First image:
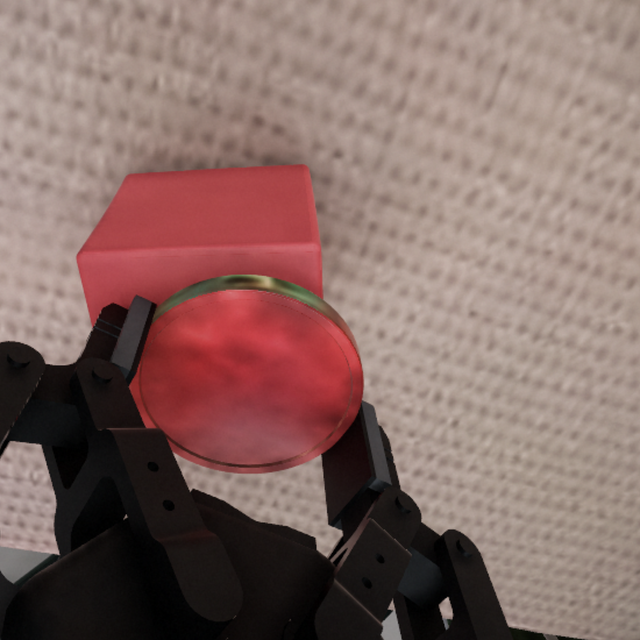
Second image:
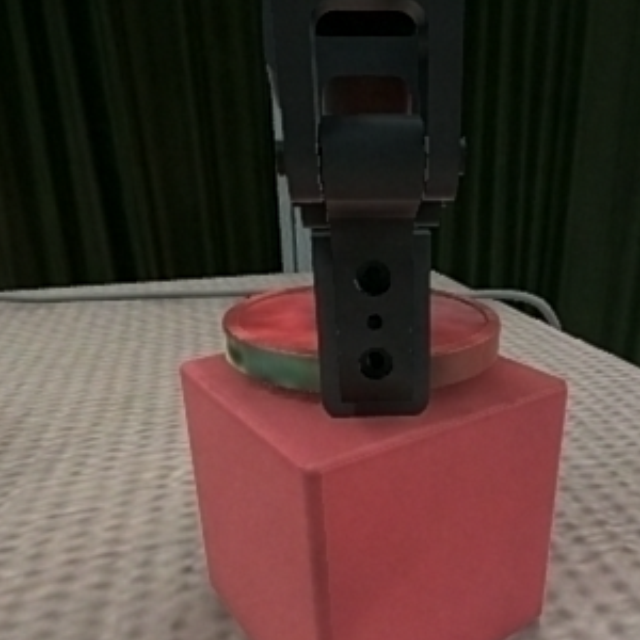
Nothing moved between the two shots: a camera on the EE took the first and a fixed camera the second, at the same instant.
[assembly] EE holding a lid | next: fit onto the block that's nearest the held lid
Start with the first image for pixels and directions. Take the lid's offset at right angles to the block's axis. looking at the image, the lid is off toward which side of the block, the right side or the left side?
the right side
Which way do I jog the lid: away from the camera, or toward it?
toward
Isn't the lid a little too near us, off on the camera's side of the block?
No
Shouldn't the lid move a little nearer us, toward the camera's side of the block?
Yes
